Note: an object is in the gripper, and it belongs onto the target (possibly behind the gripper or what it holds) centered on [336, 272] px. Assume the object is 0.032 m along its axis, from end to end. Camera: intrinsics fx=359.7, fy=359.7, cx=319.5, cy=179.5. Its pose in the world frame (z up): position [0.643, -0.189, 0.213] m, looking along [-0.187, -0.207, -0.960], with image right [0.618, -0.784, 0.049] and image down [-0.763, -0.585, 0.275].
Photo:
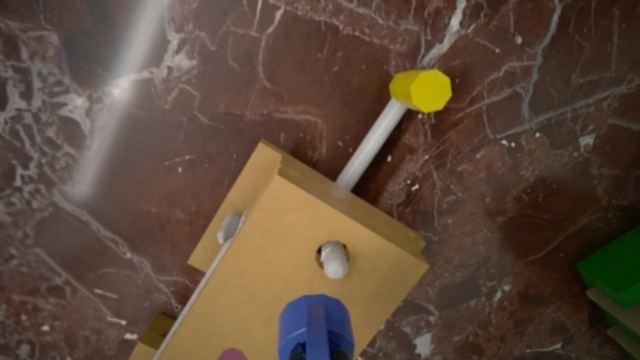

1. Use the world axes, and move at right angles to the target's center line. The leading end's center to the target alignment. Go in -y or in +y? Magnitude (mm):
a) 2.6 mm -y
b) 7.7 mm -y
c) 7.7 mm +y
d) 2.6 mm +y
b
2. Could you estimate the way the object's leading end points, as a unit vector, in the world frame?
[0.15, 0.14, -0.98]
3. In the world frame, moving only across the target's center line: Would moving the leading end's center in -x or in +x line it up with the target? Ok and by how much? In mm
+x, 5.4 mm
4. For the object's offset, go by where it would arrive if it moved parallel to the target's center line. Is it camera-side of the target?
Yes.
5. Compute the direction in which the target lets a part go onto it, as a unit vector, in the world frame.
[0.00, 0.00, -1.00]
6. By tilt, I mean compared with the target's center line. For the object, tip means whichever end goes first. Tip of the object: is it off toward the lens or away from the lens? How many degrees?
Toward the lens, 11.9°
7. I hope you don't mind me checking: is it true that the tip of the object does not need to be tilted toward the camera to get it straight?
Yes
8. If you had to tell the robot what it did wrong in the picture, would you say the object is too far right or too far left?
I'd say it's too far left.
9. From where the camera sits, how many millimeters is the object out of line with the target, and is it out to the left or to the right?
9.2 mm, to the left
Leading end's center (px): (314, 318)
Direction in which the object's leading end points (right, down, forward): [-0.06, -0.47, 0.88]
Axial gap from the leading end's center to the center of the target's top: 27.5 mm
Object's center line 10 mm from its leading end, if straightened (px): (315, 341)
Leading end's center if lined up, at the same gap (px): (344, 319)
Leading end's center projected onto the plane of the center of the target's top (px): (312, 271)
